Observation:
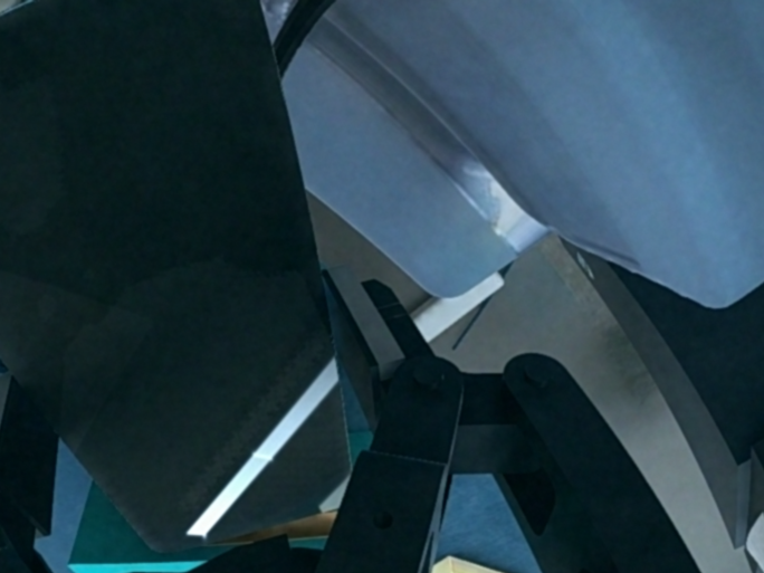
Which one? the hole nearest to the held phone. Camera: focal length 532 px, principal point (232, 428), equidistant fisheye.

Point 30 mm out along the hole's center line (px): (232, 482)
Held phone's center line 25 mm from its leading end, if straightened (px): (233, 481)
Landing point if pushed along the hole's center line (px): (259, 535)
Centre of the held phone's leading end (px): (253, 523)
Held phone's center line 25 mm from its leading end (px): (236, 485)
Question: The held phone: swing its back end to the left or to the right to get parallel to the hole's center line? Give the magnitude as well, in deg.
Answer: 0 deg
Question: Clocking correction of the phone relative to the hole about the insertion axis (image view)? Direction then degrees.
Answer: CW 13 deg
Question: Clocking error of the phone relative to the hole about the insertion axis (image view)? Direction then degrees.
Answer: CCW 13 deg
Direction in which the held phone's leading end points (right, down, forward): [0.25, 0.62, 0.75]
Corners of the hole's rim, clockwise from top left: (163, 525), (358, 509), (359, 532), (158, 547)
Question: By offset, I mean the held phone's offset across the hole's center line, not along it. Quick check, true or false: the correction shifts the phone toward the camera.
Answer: False
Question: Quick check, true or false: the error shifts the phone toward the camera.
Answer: True
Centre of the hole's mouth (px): (255, 530)
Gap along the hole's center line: 8.5 mm
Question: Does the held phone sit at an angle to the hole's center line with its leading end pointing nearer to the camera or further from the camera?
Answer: Further
